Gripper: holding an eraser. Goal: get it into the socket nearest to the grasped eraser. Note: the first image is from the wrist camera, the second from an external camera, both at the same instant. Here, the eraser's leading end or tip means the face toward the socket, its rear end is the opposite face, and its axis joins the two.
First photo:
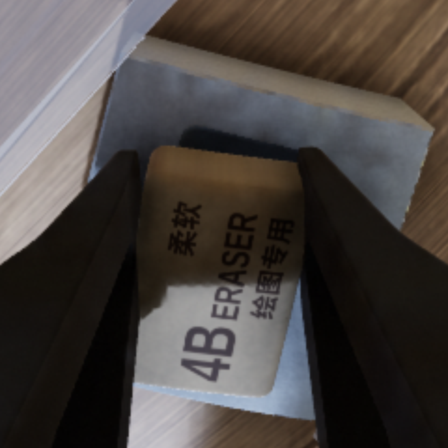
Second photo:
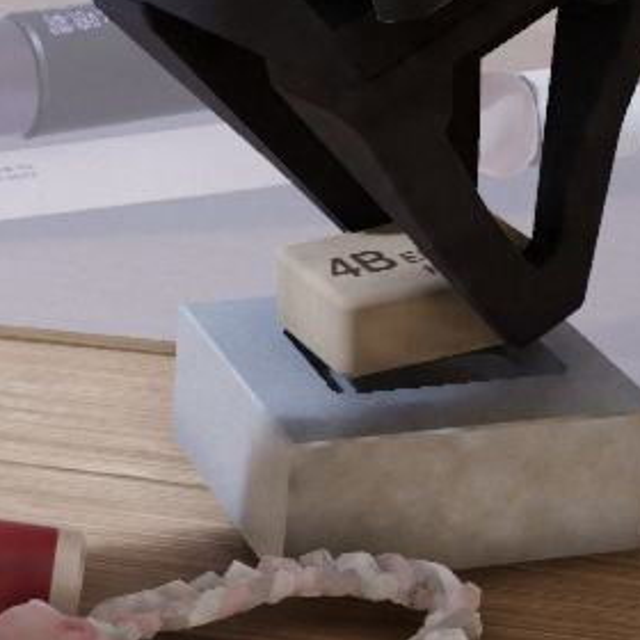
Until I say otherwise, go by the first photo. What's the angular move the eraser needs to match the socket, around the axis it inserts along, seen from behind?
6 degrees clockwise
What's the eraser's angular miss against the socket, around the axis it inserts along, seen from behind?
6 degrees counterclockwise
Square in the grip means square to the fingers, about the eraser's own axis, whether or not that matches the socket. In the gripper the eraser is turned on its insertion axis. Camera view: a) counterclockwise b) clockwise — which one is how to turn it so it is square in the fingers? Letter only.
a
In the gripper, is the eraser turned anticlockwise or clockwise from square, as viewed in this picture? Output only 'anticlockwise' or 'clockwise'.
clockwise
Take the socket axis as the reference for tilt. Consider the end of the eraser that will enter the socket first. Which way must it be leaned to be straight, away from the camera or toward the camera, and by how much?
Away from the camera, 4°
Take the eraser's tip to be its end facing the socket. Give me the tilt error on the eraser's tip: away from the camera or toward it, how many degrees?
Toward the camera, 4°
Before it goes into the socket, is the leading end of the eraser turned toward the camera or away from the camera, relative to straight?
toward
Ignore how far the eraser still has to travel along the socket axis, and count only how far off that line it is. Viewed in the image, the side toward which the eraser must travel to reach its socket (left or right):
Right
